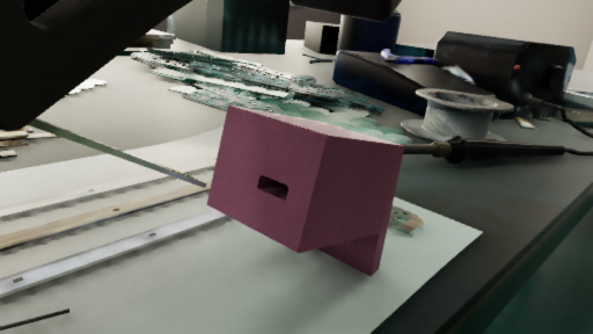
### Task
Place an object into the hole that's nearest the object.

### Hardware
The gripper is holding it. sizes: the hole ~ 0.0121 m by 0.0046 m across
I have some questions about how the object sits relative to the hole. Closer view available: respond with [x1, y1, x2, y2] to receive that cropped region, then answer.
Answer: [50, 24, 360, 334]
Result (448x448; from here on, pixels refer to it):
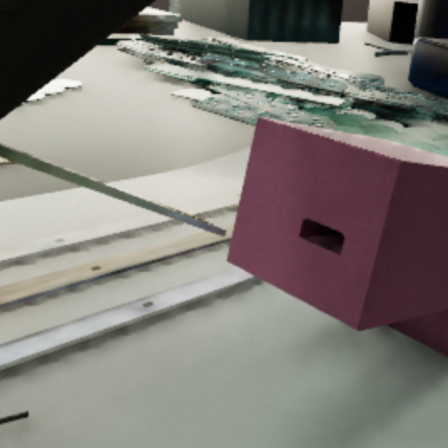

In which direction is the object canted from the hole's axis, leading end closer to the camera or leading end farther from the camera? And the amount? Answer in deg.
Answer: farther, 18 degrees

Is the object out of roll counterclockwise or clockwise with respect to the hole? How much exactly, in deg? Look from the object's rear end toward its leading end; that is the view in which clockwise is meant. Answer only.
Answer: 0 degrees

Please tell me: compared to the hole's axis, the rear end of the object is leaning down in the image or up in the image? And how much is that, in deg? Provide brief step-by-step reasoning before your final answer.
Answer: Leading end at (206, 225)
30 mm back along its center line: (92, 183)
If it were straight, that would be at (48, 228)
The difference has a component of 42.0 px up in the image
At about 6.83 px/mm, that's 42.0 / 6.83 = 6.1 mm
Its rear end leans asin(6.1 / 30) = 12° that way, so its leading end points down in the image
Answer: up, 12 degrees

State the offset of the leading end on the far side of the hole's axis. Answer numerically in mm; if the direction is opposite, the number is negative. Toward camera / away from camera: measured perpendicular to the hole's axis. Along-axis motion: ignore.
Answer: 7.7

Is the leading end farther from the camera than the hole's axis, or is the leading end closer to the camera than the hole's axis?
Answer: farther
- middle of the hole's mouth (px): (321, 235)
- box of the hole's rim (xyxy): [299, 216, 345, 255]
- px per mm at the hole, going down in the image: 4.7
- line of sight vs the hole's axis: 40 degrees
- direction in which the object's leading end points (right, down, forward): [0.33, 0.23, 0.92]
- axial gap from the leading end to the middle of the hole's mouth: 24.4 mm
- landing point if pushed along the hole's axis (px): (294, 224)
